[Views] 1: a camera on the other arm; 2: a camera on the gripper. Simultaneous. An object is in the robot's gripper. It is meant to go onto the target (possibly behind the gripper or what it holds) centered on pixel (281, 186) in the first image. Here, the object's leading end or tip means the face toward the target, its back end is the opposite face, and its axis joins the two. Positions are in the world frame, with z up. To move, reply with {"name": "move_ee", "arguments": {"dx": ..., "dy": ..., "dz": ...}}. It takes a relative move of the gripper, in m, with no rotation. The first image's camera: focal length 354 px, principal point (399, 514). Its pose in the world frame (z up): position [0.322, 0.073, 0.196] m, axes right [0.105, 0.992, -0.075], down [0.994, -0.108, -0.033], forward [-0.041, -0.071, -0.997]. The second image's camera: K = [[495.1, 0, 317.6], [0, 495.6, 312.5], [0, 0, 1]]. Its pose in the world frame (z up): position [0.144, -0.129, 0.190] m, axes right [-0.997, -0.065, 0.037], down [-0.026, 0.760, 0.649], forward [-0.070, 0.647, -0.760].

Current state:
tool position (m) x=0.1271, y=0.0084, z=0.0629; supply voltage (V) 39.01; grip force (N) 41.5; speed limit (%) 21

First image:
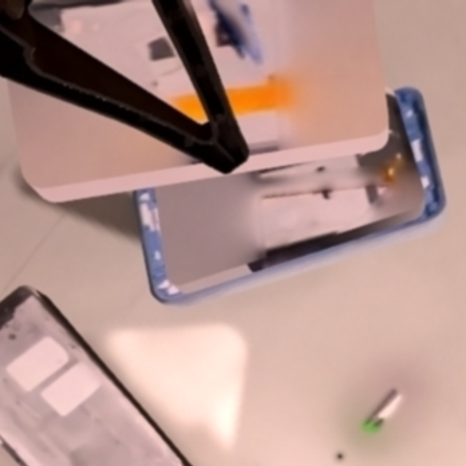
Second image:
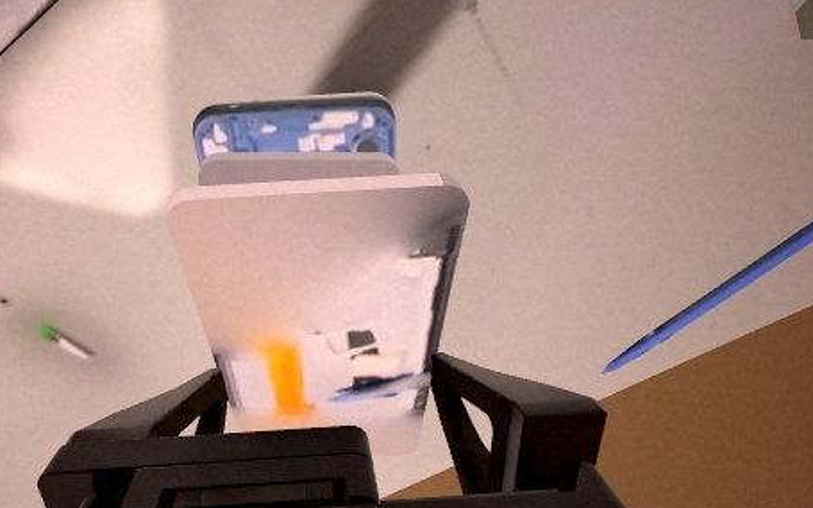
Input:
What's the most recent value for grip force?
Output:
41.5 N
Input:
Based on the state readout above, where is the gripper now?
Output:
x=0.1271, y=0.0084, z=0.0629
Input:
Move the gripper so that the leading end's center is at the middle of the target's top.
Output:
{"name": "move_ee", "arguments": {"dx": 0.0038, "dy": 0.0131, "dz": -0.0417}}
